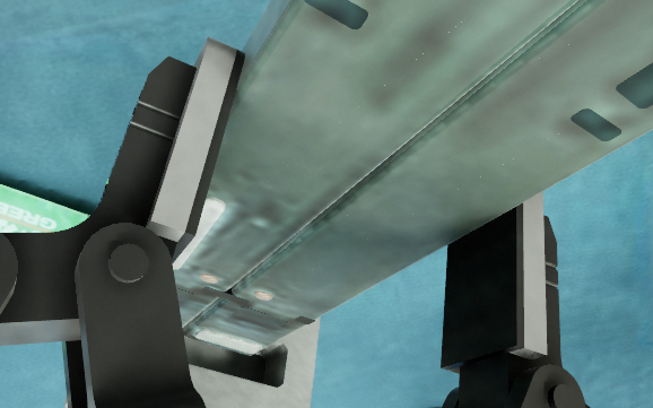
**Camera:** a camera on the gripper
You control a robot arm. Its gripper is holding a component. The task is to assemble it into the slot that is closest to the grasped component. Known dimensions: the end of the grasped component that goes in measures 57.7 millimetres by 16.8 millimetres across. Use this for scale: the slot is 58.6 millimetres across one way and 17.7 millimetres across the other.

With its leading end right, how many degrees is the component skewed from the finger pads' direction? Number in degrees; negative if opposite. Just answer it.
-1
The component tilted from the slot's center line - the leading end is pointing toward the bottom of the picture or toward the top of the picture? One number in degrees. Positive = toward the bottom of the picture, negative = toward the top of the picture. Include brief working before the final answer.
Leading end at x=182, y=316
50 mm back along its center line: x=228, y=276
If it were straight, that would be at x=235, y=269
The difference has a component of 8.0 px toward the bottom of the picture
At about 3.1 px/mm, that's 8.0 / 3.1 = 2.6 mm
Its rear end leans asin(2.6 / 50) = 3° that way, so its leading end points toward the top of the picture
Answer: -3
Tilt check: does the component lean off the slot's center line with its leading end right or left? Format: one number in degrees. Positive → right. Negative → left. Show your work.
Leading end at x=182, y=316
50 mm back along its center line: x=228, y=276
If it were straight, that would be at x=235, y=269
The difference has a component of 6.7 px left
At about 3.15 px/mm, that's 6.7 / 3.15 = 2.1 mm
Its rear end leans asin(2.1 / 50) = 2° that way, so its leading end points right
Answer: 2
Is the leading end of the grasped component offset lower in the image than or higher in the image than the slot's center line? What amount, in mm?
7.1 mm higher
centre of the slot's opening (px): x=216, y=347
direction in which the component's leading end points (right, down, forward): [-0.44, 0.39, 0.81]
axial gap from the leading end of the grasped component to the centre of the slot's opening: 7.3 mm
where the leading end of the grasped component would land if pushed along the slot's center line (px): x=176, y=322
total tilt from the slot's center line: 4°
